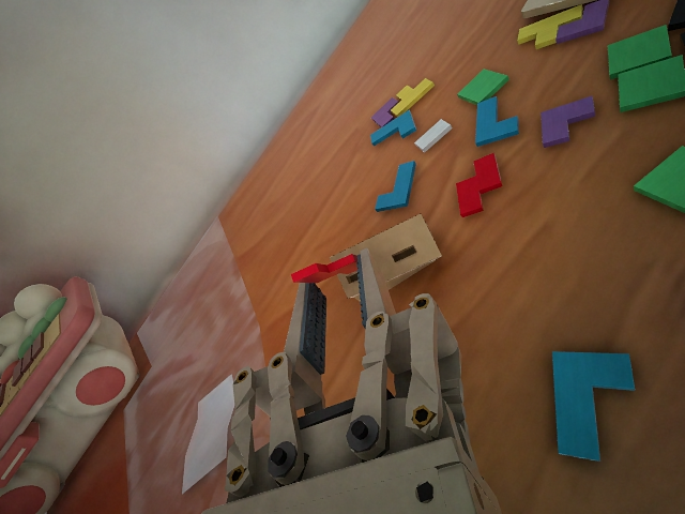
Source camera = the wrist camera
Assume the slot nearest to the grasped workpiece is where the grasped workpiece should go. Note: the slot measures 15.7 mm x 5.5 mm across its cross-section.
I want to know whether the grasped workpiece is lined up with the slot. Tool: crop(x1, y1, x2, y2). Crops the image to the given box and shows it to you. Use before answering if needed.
crop(320, 220, 430, 330)
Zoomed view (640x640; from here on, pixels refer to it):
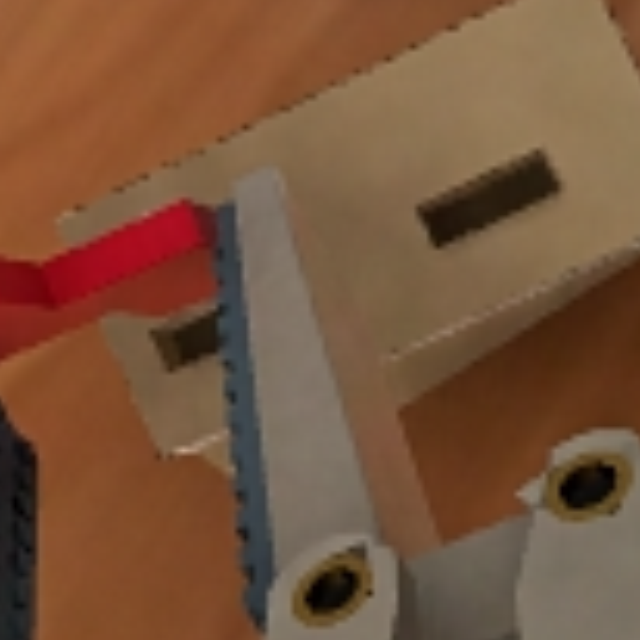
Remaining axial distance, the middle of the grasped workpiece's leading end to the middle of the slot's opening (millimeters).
Can't tell exactly from nearly end-on: roughly 0 to 24 mm. A look from the side would help.
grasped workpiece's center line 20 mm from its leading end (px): (155, 259)
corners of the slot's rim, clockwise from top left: (148, 330), (272, 272), (292, 316), (168, 374)
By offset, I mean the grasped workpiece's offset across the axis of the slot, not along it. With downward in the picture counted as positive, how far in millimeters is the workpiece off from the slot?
-5.1 mm
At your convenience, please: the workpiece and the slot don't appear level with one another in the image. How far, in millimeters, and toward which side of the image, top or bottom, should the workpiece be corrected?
Toward the bottom, 5.1 mm
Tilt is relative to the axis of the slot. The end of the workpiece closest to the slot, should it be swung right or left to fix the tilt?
It should be swung left.
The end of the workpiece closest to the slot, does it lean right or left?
It leans right.
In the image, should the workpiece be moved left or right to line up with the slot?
Left
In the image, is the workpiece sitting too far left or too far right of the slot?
Right
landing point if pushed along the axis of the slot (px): (242, 278)
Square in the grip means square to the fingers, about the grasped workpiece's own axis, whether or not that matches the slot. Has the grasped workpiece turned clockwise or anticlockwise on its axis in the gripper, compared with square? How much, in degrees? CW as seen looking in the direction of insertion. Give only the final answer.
1° clockwise
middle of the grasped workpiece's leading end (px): (216, 272)
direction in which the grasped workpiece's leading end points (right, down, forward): [0.33, 0.08, 0.94]
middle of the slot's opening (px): (220, 323)
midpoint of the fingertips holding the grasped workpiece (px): (124, 344)
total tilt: 8°
